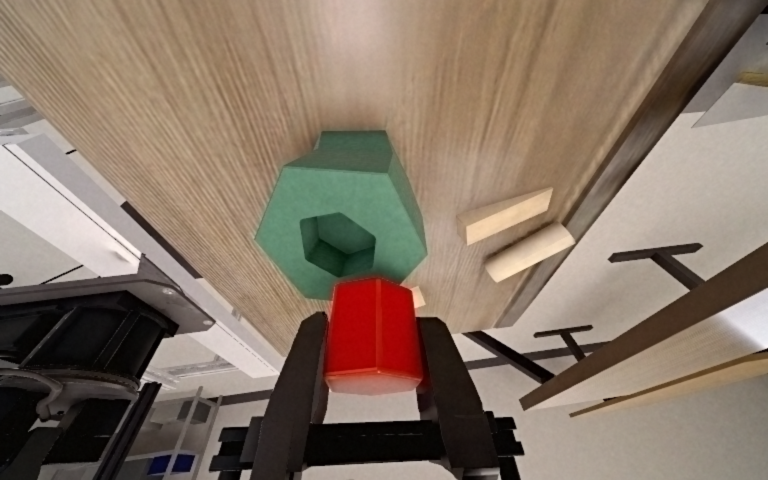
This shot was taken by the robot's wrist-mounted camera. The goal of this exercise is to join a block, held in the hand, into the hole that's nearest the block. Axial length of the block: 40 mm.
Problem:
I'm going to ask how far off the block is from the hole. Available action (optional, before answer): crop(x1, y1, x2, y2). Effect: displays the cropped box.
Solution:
crop(220, 210, 480, 470)
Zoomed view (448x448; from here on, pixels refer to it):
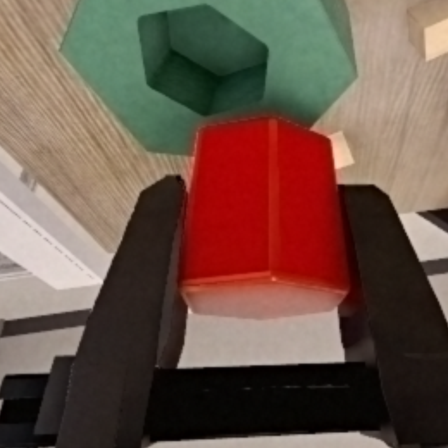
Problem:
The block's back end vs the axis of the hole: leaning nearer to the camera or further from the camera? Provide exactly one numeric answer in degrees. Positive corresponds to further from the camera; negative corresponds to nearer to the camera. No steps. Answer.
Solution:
+14
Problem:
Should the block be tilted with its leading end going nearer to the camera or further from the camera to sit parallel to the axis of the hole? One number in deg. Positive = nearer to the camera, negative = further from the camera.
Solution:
-14
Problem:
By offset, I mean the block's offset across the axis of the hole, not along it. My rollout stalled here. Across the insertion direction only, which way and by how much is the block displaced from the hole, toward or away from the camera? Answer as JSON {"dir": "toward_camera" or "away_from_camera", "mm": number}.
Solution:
{"dir": "away_from_camera", "mm": 15}
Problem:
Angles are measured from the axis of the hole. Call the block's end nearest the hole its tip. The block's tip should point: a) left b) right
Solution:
b
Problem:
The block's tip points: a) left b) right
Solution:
a
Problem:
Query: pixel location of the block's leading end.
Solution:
(265,150)
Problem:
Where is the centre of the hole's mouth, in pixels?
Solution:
(204,65)
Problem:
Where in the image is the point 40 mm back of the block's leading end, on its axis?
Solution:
(266,303)
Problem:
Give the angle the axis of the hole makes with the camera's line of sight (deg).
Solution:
36°
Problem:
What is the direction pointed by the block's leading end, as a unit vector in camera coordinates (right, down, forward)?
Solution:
[-0.03, -0.73, 0.69]
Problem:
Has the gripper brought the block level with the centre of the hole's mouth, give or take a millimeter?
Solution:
No
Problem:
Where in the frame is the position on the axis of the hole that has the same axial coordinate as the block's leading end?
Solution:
(193,89)
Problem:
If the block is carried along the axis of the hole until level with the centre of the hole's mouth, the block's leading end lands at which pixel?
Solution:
(270,122)
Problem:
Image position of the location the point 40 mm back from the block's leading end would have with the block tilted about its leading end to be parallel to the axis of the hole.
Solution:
(243,282)
